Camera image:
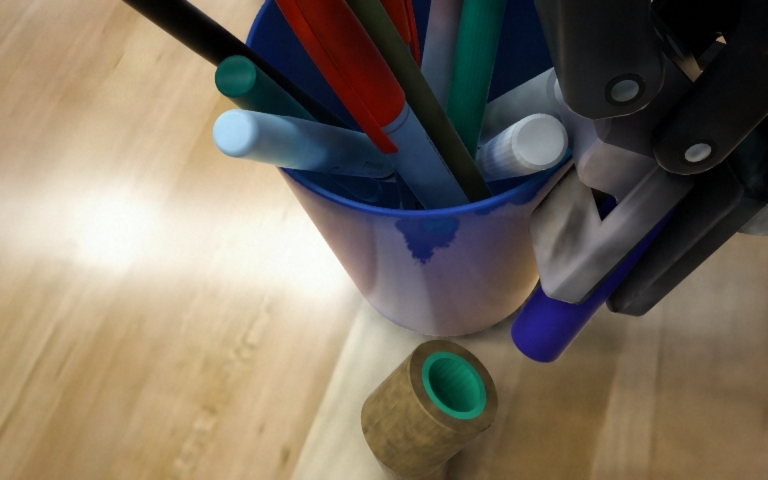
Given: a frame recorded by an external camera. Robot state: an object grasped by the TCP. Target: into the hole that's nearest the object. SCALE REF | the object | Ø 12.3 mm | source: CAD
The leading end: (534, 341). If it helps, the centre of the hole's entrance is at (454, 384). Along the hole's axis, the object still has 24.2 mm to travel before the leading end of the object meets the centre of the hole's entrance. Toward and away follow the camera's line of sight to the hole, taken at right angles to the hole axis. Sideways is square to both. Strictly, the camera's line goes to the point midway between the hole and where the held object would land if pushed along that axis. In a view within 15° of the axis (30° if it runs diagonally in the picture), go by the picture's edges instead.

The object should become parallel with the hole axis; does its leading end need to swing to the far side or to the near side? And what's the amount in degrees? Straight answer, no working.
near side, 0.3°
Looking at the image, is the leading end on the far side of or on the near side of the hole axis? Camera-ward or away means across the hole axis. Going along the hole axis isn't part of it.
far side
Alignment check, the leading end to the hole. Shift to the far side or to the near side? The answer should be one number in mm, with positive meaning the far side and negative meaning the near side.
-2.8
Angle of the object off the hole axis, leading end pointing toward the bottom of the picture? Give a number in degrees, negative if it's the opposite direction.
8.9
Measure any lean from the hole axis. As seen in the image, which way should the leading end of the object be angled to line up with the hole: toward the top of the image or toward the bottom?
top
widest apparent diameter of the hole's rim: 62 px
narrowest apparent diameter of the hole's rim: 42 px
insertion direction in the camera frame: [-0.48, 0.59, 0.65]
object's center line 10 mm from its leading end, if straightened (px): (563, 316)
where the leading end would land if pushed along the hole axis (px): (473, 394)
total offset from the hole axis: 5.3 mm
